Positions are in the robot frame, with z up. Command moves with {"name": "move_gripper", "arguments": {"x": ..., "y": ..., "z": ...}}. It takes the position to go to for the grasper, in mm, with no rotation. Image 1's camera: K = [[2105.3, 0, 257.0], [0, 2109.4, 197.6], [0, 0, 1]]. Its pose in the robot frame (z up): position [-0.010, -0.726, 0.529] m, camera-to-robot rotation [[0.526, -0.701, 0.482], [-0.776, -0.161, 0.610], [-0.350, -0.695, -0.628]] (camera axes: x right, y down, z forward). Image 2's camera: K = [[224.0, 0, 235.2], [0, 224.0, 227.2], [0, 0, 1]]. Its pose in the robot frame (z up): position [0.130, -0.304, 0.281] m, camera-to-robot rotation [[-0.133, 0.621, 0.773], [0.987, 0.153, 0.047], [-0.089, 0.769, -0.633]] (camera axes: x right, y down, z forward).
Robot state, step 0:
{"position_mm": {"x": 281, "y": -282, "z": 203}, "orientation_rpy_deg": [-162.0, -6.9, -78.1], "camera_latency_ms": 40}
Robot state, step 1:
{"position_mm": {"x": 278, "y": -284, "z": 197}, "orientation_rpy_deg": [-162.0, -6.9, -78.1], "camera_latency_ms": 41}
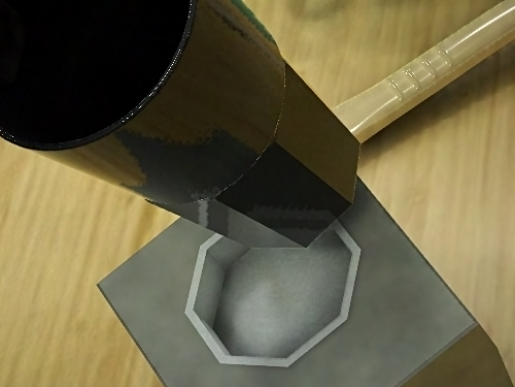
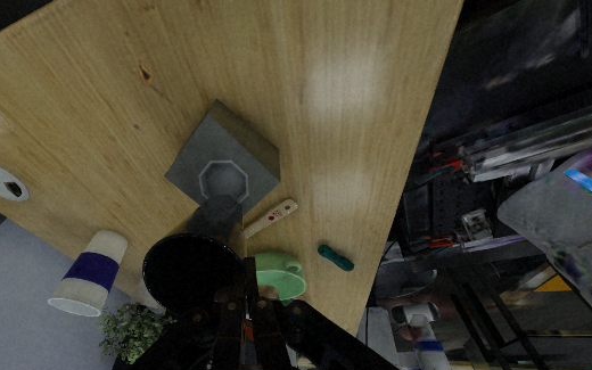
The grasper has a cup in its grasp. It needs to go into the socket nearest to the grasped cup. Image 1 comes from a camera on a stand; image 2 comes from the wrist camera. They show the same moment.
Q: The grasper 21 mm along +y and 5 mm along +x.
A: {"name": "move_gripper", "arguments": {"x": 283, "y": -263, "z": 197}}
